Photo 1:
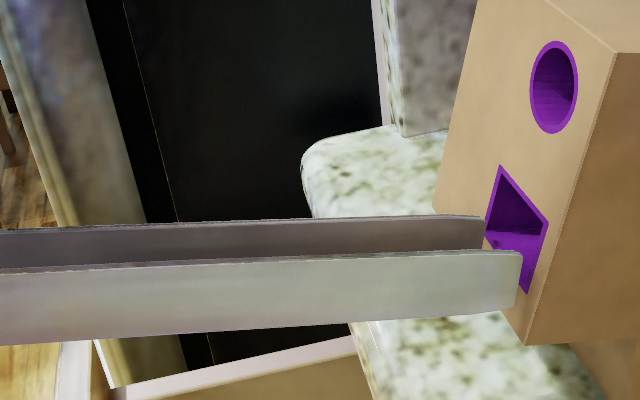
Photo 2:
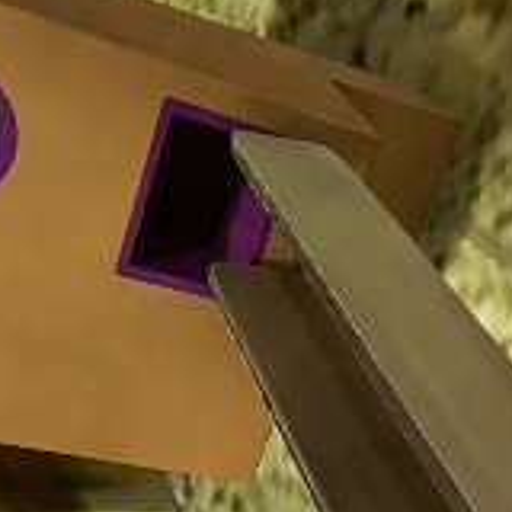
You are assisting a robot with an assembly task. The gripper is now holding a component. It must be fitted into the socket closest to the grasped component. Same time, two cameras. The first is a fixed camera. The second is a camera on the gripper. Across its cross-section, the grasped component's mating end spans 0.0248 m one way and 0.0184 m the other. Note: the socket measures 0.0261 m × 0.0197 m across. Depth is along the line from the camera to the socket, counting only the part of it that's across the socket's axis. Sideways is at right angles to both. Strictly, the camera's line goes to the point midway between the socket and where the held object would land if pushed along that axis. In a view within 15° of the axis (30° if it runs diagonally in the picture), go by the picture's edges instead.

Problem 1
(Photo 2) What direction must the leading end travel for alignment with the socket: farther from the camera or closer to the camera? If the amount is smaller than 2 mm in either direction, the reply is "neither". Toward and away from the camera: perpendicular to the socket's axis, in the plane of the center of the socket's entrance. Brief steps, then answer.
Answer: Photo 2: leading end at (266, 210), socket at (207, 208)
Photo 1: leading end at (497, 260), socket at (512, 227)
Let g be the gap along the axis, d the offset away from photo 2's camera, and s the offset to the right in photo 2
s ≈ 8.3 mm
In photo 2 it looks 4.4 mm out along the axis: 0.39 g + 0.92 d - 0.05 s = 4.4
In photo 1 it looks 4.3 mm out along the axis: 0.88 g + 0.46 d - 0.1 s = 4.3
Solving: g = 4.0 mm, d = 3.5 mm
Final answer: closer

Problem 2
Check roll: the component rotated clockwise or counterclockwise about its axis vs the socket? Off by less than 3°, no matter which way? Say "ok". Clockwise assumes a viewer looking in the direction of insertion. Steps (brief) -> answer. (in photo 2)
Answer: Across its leading end, its midline runs from (218, 203) to (313, 217)
Matched to the socket, that would run from (219, 196) to (311, 223)
So it's rolled about 8° counterclockwise
Final answer: counterclockwise

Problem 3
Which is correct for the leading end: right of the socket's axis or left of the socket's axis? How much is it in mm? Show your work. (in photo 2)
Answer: Leading end at (266, 210), socket at (207, 208)
Gap along the axis ≈ 4.1 mm
Pushed straight in, it lands at (261, 201)
Its miss has a component of 49.7 px right
Scale that way ≈ 5.97 px/mm
Offset = 49.7 / 5.97 = 8.3 mm
Final answer: 8.3 mm right
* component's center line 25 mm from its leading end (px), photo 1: (412, 264)
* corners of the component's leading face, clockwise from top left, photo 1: (483, 215), (524, 254), (513, 309), (474, 266)
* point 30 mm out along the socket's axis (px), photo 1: (410, 231)
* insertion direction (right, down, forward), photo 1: [0.96, -0.02, 0.28]
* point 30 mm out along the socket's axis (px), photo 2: (247, 283)
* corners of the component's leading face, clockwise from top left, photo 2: (230, 127), (328, 144), (299, 284), (206, 274)
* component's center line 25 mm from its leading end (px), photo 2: (305, 271)
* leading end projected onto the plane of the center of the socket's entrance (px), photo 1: (511, 260)
